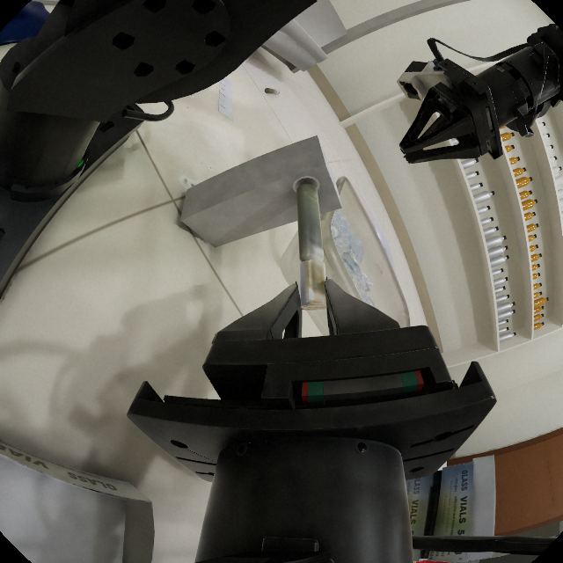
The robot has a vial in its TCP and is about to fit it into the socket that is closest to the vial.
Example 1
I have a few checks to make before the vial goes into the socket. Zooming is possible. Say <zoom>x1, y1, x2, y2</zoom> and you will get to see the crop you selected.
<zoom>230, 140, 340, 250</zoom>
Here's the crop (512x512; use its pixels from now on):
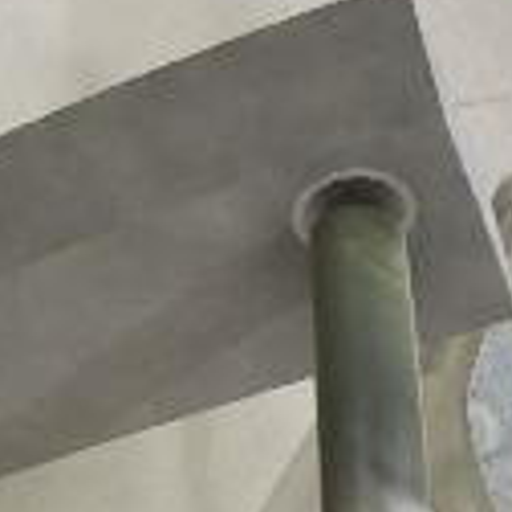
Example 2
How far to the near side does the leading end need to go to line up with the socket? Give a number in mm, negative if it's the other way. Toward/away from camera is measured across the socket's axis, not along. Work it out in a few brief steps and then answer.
Leading end at [355, 232], socket at [354, 214]
Gap along the axis ≈ 1.3 mm
Pushed straight in, it lands at [354, 225]
Its miss has a component of 11.0 px to the far side
Scale that way ≈ 4.76 px/mm
Offset = 11.0 / 4.76 = 2.3 mm
Answer: 2.3
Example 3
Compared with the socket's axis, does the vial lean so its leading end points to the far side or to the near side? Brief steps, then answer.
If it were straight, the vial would be seen about 45° from end-on
It's seen about 51° from end-on
Its back end leans 51 - 45 = 6° to the far side, so its leading end points to the near side
Answer: near side
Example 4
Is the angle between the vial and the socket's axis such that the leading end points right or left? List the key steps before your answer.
Leading end at [355, 232]
30 mm back along its center line: [368, 404]
If it were straight, that would be at [380, 389]
The difference has a component of 13.9 px left
At about 7.39 px/mm, that's 13.9 / 7.39 = 1.9 mm
Its back end leans asin(1.9 / 30) = 4° that way, so its leading end points right
Answer: right
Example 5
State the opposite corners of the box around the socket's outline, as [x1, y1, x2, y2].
[303, 177, 405, 250]
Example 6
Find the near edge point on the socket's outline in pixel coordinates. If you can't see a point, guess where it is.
[348, 177]
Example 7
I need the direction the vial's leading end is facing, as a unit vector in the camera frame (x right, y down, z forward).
[-0.01, -0.95, 0.32]
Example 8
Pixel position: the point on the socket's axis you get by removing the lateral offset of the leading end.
[355, 220]
